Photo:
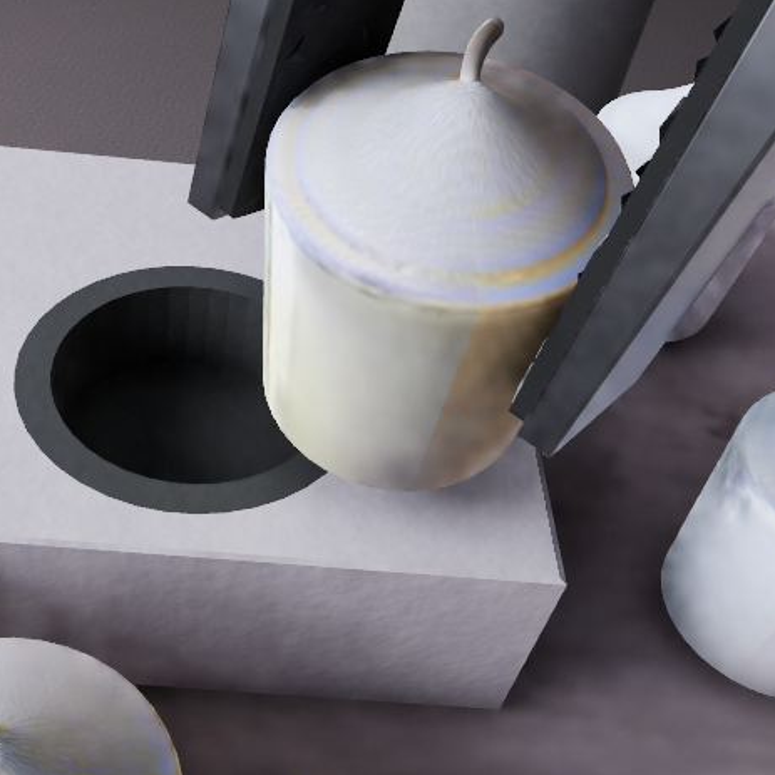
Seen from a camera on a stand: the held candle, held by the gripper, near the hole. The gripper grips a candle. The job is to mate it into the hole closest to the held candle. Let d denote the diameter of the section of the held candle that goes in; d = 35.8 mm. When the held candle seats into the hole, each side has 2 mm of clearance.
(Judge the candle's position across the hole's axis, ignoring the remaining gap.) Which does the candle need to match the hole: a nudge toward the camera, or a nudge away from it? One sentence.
It needs a nudge away from the camera.

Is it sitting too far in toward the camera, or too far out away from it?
Too far in toward the camera

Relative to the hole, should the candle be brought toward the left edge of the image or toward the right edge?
It should be brought toward the left edge.

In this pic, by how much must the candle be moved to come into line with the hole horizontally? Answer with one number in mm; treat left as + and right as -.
+27 mm

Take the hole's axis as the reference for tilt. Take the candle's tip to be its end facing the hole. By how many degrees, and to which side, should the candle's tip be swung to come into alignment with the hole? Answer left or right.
2 degrees, left

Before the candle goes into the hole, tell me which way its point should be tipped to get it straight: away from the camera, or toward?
Toward

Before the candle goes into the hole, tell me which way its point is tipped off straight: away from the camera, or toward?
Away
